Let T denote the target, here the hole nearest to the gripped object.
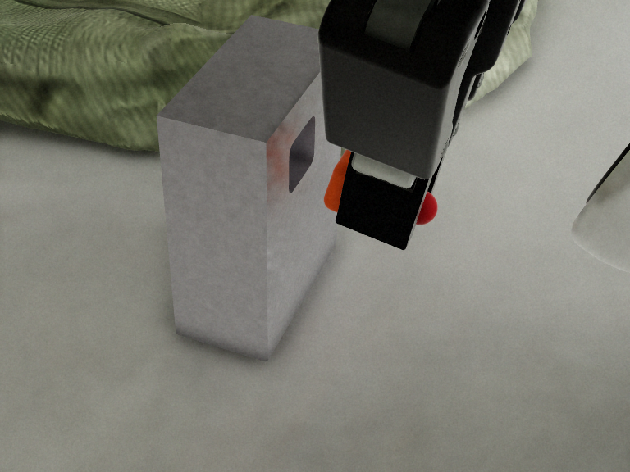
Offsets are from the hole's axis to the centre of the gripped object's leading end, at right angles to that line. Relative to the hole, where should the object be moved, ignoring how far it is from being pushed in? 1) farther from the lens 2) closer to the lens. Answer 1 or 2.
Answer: 2
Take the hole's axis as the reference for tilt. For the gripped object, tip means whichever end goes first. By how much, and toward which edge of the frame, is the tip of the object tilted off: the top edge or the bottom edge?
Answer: 10° toward the top edge
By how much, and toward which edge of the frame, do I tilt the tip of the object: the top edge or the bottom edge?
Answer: 10° toward the bottom edge
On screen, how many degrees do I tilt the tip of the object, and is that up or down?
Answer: 10°, down
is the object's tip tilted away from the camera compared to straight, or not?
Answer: no
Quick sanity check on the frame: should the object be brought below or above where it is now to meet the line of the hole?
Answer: Above
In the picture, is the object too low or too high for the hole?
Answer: It's too low in the picture.
